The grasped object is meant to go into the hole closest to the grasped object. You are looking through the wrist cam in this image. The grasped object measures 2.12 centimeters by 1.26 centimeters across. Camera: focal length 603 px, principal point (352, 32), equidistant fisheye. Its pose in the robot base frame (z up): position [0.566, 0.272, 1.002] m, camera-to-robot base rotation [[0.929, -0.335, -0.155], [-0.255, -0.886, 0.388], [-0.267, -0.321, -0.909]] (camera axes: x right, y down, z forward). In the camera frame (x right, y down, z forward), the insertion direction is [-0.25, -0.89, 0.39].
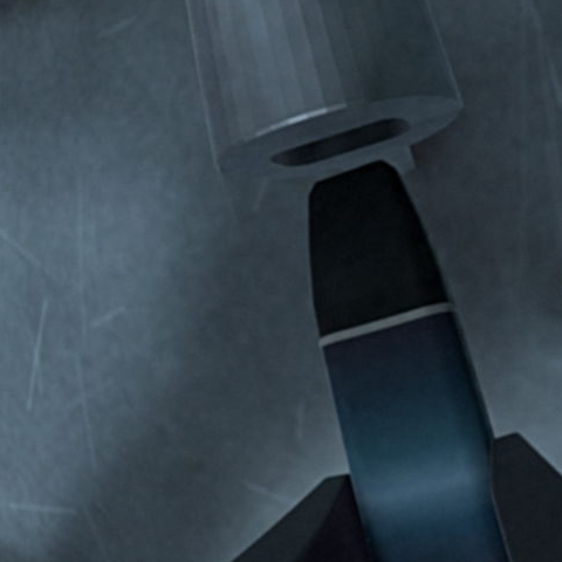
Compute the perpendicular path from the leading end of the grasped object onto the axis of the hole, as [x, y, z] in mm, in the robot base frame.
[-1.0, 0.0, -3.5]
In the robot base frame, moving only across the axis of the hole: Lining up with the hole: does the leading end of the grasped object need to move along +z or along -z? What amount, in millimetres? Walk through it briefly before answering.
Move right ≈ -0.1 mm, along [0.97, 0.00, -0.24]
Move to the far side ≈ 3.6 mm, along [-0.24, 0.00, -0.97]
z: -0.1 × -0.24 + 3.6 × -0.97 = -3.5 mm
Answer: -z, 3.5 mm
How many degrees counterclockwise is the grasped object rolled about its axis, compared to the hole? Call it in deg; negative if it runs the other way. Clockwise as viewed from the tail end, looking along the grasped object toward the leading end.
1
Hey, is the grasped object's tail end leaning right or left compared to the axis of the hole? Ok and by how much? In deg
left, 1°
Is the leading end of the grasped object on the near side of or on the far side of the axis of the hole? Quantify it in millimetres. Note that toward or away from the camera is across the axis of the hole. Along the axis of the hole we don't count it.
near side, 3.6 mm
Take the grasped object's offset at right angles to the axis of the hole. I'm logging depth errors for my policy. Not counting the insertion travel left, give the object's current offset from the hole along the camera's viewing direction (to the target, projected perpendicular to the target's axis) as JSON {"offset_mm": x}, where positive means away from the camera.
{"offset_mm": -3.6}
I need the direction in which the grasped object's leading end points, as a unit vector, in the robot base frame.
[-0.04, 0.97, -0.24]
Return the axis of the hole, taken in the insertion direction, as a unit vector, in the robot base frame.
[0.00, 1.00, 0.00]
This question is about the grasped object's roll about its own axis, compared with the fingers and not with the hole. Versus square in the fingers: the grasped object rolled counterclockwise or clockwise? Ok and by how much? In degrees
counterclockwise, 1°
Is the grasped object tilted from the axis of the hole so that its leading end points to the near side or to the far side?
far side
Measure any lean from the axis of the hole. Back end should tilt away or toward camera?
away
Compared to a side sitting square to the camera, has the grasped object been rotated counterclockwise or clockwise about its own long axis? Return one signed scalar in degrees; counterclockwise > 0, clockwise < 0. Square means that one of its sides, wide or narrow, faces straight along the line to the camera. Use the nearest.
14
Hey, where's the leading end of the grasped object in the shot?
(350, 175)
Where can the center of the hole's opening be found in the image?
(341, 144)
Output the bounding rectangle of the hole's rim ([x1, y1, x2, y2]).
[269, 118, 411, 166]
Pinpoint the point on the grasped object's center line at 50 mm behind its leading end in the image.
(426, 467)
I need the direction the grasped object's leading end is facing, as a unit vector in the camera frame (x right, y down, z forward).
[-0.22, -0.77, 0.60]
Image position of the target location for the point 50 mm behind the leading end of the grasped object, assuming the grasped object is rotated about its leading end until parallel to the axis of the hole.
(428, 452)
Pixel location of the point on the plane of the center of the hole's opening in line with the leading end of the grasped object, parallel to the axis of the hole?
(341, 139)
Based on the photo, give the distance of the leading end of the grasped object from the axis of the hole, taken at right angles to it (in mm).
3.6 mm
